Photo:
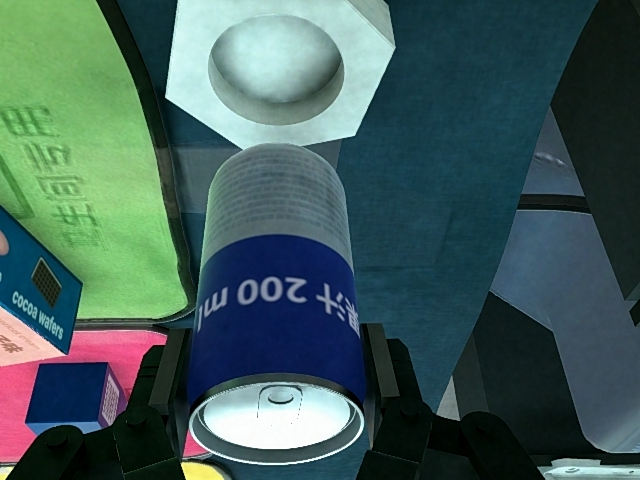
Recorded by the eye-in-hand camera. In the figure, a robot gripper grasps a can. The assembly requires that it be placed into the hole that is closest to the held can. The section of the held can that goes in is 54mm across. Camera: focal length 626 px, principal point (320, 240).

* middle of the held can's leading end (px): (277, 187)
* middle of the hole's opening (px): (276, 74)
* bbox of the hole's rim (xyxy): [208, 13, 344, 125]
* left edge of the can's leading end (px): (217, 186)
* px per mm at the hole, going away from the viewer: 2.0
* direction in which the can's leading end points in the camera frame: [-0.04, -0.73, 0.68]
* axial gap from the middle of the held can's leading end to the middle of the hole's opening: 3.45 cm
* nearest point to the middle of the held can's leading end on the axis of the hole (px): (275, 134)
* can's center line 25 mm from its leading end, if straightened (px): (276, 236)
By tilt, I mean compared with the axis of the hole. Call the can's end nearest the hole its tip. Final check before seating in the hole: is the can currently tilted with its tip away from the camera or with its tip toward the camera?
It is tilted with its tip 6° away from the camera.
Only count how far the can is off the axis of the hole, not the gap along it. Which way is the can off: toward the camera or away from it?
Away from the camera, 29.1 mm.
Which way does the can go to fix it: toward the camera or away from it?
Toward the camera, 29.1 mm.
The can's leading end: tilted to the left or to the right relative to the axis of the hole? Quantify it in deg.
0°
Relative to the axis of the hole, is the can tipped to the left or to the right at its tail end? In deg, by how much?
0°
